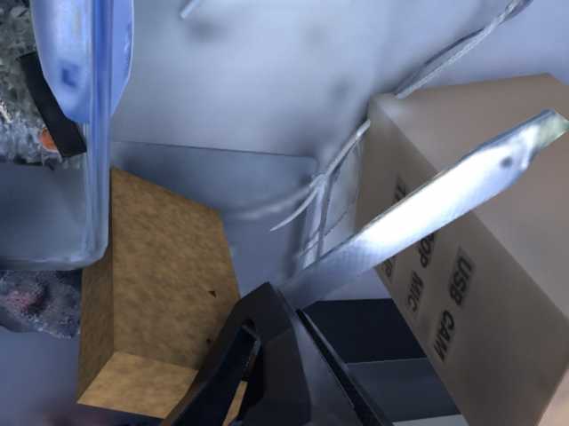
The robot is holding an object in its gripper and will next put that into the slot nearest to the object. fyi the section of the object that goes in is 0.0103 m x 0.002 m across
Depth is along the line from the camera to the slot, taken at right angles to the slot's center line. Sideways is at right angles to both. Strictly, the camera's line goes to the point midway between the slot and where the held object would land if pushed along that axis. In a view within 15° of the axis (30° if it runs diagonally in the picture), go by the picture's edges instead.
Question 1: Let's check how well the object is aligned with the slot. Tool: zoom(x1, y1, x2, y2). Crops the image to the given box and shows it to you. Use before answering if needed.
zoom(150, 210, 310, 370)
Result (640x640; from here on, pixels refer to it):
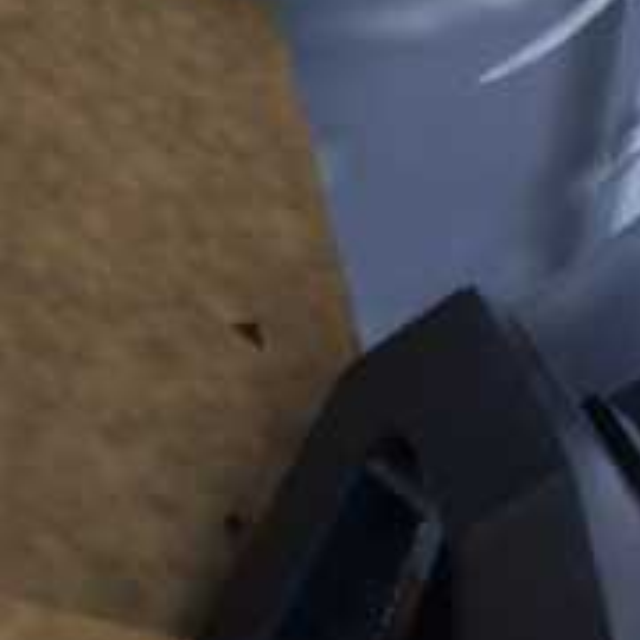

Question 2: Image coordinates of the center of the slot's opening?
(294, 552)

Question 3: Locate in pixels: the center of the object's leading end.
(302, 517)

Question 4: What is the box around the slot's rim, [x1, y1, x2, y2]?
[223, 513, 364, 591]

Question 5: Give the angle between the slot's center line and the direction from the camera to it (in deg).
53.1 degrees

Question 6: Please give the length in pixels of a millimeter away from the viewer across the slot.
7.8

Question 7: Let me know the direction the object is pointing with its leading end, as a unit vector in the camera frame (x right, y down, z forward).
[-0.78, 0.54, 0.32]

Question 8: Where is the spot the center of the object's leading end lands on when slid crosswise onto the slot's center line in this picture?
(302, 543)

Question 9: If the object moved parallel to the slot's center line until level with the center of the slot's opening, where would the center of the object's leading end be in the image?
(294, 526)

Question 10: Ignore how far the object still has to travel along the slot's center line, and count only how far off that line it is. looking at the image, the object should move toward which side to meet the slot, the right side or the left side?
the right side

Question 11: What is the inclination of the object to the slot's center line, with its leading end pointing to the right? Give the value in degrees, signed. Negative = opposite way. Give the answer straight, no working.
-14.7

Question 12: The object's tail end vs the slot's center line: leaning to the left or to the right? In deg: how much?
right, 14.7 degrees

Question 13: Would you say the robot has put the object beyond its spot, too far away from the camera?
Yes

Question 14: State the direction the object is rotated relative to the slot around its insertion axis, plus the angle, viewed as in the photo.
clockwise, 12.8°
